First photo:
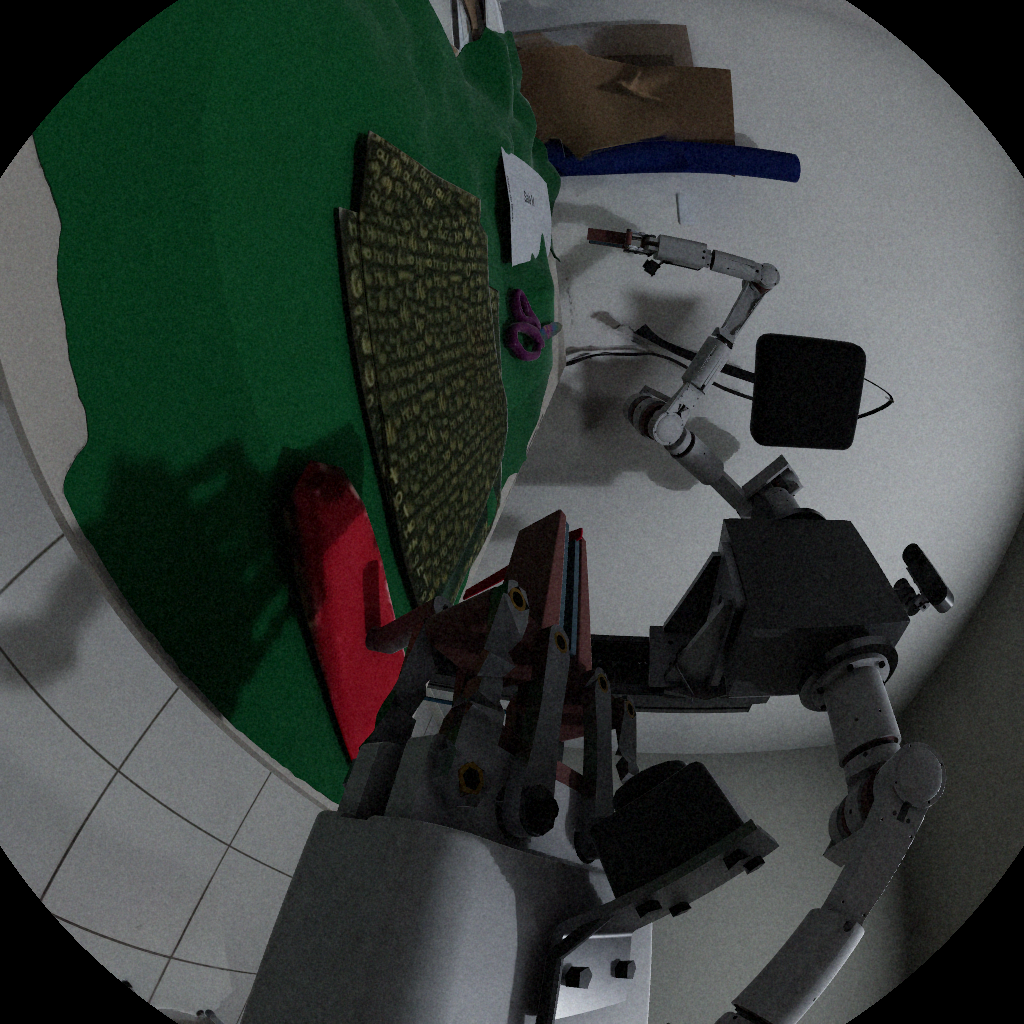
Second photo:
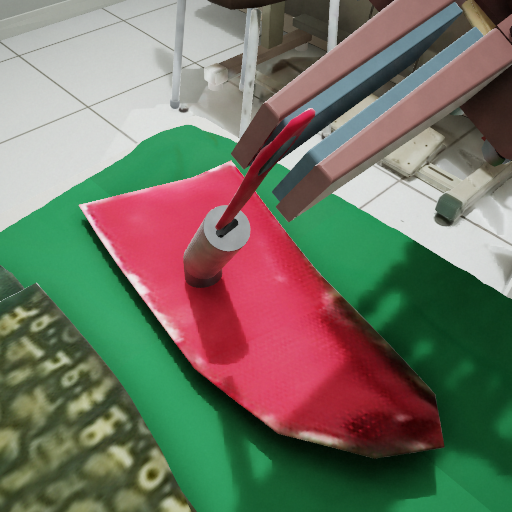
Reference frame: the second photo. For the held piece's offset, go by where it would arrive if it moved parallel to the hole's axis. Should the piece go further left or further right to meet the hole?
right

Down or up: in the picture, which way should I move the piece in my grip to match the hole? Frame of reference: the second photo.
up

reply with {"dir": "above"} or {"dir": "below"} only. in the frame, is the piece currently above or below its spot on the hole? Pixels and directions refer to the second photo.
{"dir": "below"}

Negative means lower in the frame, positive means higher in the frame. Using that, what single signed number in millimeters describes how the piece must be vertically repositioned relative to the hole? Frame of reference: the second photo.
+2.3 mm
